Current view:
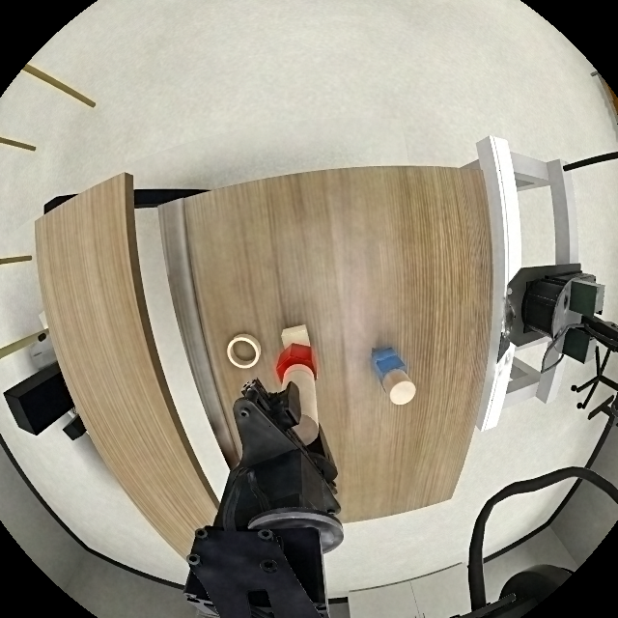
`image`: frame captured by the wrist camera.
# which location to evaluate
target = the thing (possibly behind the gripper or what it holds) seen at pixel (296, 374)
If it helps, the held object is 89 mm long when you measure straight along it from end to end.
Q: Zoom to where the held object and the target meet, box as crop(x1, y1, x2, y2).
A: crop(230, 340, 370, 480)
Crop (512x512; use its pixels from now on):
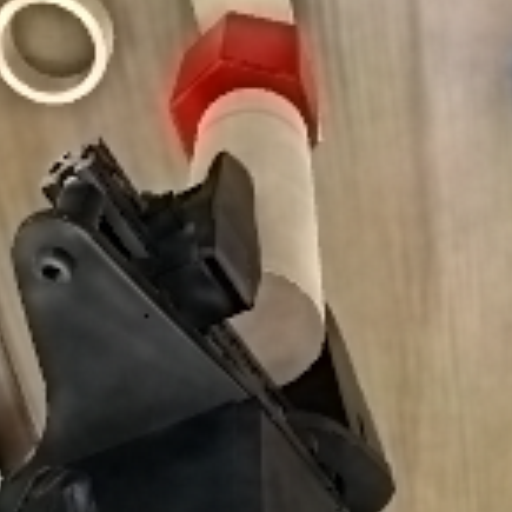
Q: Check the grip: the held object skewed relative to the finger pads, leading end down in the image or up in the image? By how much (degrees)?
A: 1 degree down
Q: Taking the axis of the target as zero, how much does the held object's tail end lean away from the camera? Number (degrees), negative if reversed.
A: -4
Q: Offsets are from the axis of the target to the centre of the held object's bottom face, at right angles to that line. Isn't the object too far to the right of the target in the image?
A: Yes
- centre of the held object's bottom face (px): (252, 138)
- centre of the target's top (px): (244, 126)
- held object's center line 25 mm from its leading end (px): (250, 179)
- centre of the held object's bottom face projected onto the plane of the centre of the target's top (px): (253, 126)
